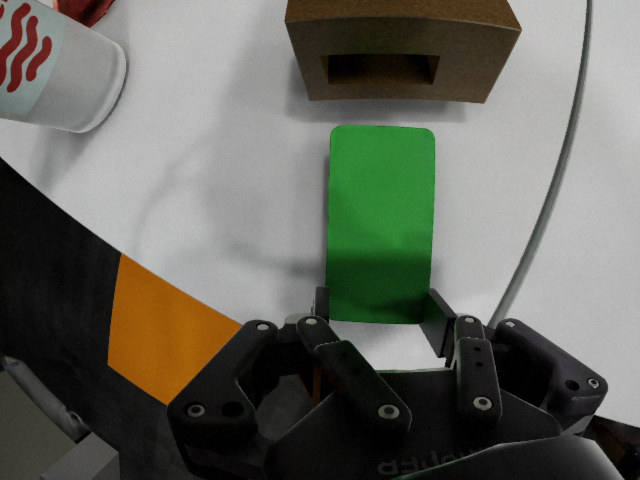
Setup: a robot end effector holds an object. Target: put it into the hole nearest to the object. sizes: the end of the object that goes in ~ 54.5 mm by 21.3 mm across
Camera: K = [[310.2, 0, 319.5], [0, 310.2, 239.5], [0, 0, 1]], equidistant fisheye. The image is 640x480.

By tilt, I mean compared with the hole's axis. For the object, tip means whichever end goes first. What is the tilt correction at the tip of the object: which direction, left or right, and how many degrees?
Left, 3°

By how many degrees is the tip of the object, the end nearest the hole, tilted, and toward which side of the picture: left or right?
3° to the right

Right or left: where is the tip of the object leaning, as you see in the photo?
right

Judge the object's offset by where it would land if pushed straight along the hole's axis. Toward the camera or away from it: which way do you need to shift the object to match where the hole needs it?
Toward

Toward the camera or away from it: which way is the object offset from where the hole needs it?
Away

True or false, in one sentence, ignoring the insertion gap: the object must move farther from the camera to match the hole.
False, it must not move farther from the camera.

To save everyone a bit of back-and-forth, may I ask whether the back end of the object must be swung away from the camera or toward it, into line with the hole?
Toward
